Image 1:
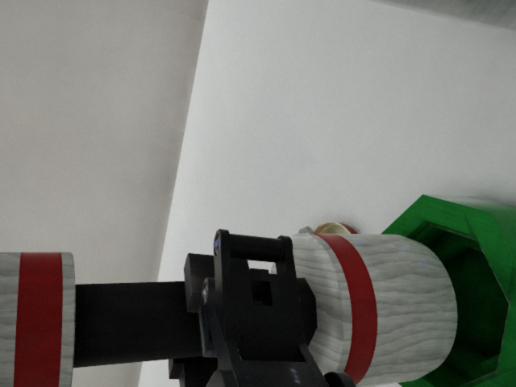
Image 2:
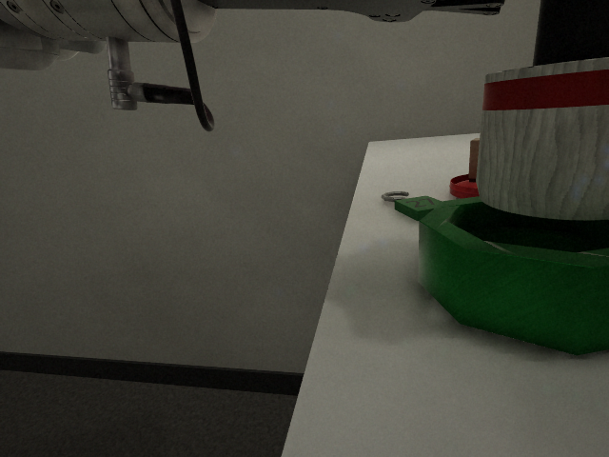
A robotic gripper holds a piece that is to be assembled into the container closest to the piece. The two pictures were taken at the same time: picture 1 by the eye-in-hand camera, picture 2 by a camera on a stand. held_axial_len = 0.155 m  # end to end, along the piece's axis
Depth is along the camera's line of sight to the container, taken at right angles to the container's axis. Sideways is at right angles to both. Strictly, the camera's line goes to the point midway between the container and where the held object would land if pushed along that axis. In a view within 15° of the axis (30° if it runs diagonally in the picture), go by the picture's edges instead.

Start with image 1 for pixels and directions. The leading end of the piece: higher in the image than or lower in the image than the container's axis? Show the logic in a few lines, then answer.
Leading end at (408, 304), container at (436, 305)
Gap along the axis ≈ 5.5 mm
Pushed straight in, it lands at (419, 304)
Its miss has a component of 2.4 px up in the image
Scale that way ≈ 2.79 px/mm
Offset = 2.4 / 2.79 = 0.9 mm
Final answer: higher

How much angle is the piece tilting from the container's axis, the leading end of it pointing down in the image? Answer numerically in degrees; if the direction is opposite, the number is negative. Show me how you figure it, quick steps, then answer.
Leading end at (408, 304)
50 mm back along its center line: (289, 311)
If it were straight, that would be at (290, 314)
The difference has a component of 2.5 px up in the image
At about 3.09 px/mm, that's 2.5 / 3.09 = 0.8 mm
Its back end leans asin(0.8 / 50) = 1° that way, so its leading end points down in the image
Final answer: 1

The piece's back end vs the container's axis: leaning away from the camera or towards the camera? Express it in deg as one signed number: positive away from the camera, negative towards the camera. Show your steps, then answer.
If it were straight, the piece would be seen about 49° from end-on
It's seen about 50° from end-on
Its back end leans 50 - 49 = 1° away from the camera, so its leading end points towards the camera
Final answer: 1

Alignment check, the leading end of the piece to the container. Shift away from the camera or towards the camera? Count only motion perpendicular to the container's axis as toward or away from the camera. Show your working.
Image 1: leading end at (408, 304), container at (436, 305)
Image 2: leading end at (552, 200), container at (536, 219)
Let g be the gap along the axis, d the offset away from image 1's camera, and s the offset downward in image 1
s ≈ -0.8 mm
In image 1 it looks 9.8 mm out along the axis: 0.73 g + 0.69 d = 9.8
In image 2 it looks 7.4 mm out along the axis: 0.96 g + 0.27 d + 0.12 s = 7.4
Solving: g = 5.4 mm, d = 8.5 mm
Final answer: towards
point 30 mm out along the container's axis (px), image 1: (368, 310)
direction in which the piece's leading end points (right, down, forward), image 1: [0.91, 0.04, 0.41]
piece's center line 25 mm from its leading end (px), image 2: (563, 131)
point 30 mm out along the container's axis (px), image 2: (547, 135)
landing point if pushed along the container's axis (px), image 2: (550, 214)

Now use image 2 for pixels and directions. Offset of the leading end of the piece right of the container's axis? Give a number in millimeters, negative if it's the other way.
4.0

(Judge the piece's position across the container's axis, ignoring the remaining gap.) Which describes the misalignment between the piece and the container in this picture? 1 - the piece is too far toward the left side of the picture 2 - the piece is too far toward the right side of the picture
2
